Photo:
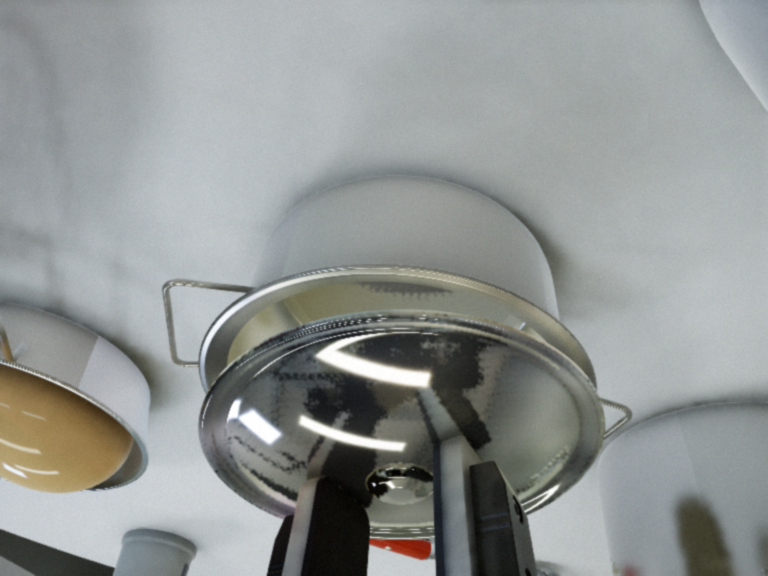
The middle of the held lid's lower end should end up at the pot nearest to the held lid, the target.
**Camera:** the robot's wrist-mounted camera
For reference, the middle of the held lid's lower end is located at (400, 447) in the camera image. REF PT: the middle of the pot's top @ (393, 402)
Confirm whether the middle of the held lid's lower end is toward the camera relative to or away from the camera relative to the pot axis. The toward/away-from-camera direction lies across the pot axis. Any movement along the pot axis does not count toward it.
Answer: Toward
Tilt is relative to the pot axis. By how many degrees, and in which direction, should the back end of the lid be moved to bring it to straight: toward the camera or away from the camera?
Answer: 4°, away from the camera
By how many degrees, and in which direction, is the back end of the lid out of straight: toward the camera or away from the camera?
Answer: 4°, toward the camera
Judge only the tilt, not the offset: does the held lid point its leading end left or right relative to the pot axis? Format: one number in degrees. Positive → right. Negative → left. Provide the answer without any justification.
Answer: -5
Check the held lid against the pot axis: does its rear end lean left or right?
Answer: Right
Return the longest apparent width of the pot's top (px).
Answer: 401
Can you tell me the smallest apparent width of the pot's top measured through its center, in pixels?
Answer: 221
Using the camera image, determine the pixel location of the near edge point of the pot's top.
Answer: (402, 263)
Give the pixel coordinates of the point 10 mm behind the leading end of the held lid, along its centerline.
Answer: (401, 487)
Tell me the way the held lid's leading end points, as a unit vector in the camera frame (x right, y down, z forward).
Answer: [0.00, -0.68, 0.74]
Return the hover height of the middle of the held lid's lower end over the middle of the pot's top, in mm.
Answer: 14.3
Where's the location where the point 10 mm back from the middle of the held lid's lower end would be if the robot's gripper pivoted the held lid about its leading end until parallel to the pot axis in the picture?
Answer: (397, 489)
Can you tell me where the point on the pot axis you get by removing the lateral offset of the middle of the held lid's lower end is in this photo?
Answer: (388, 453)
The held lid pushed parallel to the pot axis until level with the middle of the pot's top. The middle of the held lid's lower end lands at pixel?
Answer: (404, 395)
